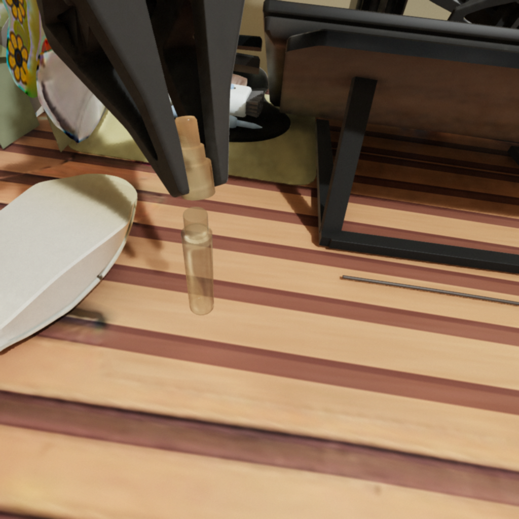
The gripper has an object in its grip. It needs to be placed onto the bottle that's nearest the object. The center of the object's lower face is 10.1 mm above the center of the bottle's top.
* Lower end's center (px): (198, 193)
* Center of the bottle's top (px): (195, 214)
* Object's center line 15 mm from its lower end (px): (192, 156)
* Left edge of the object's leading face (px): (180, 195)
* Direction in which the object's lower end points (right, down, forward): [0.05, 0.83, 0.55]
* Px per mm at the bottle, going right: 2.4
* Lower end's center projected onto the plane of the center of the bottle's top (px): (199, 213)
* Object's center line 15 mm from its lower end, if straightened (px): (196, 160)

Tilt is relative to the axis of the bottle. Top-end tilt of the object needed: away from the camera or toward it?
The top end needs tilting 14° toward the camera.

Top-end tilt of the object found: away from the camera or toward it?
The top end is tilted 14° away from the camera.

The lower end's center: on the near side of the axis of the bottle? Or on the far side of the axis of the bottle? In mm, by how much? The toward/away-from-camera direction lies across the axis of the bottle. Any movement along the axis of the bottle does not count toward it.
0.8 mm to the far side

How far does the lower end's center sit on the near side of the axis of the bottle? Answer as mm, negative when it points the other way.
-0.8

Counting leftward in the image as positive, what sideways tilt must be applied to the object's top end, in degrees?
-6°
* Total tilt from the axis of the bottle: 16 degrees
